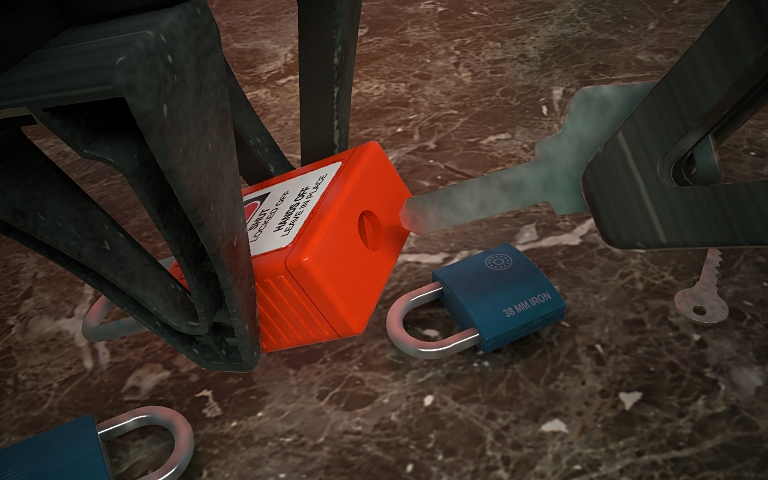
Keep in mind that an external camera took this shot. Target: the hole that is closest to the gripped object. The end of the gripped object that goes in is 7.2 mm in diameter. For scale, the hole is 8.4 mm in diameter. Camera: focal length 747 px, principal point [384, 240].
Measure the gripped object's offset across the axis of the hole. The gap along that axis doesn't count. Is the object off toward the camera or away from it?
toward
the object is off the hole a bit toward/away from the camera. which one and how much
toward, 1.6 mm
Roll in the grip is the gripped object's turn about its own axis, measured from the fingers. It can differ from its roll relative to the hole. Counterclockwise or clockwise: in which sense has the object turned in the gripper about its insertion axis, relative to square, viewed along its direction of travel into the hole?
Counterclockwise
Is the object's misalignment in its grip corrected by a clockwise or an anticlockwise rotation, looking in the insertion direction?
Clockwise
